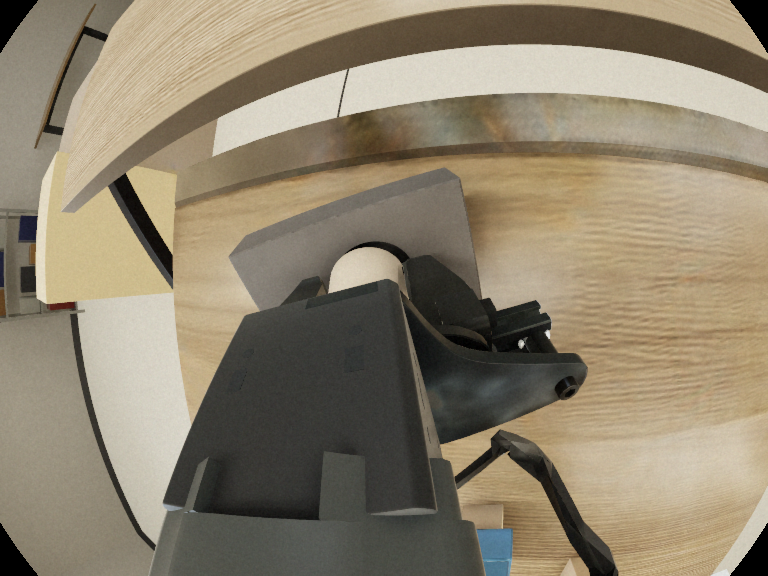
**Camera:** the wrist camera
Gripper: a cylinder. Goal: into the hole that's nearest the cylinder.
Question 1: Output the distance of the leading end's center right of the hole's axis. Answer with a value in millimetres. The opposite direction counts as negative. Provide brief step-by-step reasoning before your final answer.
Leading end at (368, 280), hole at (374, 277)
Gap along the axis ≈ 1.9 mm
Pushed straight in, it lands at (367, 277)
Its miss has a component of 6.8 px left
Scale that way ≈ 2.44 px/mm
Offset = 6.8 / 2.44 = 2.8 mm
So: -2.8
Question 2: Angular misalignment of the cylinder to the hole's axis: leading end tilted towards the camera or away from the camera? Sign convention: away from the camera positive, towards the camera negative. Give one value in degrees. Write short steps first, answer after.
If it were straight, the cylinder would be seen about 30° from end-on
It's seen about 31° from end-on
Its rear end leans 31 - 30 = 1° away from the camera, so its leading end points towards the camera
So: -1
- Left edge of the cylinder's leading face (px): (330, 282)
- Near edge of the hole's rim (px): (372, 240)
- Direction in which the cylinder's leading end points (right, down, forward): [-0.07, -0.53, 0.84]
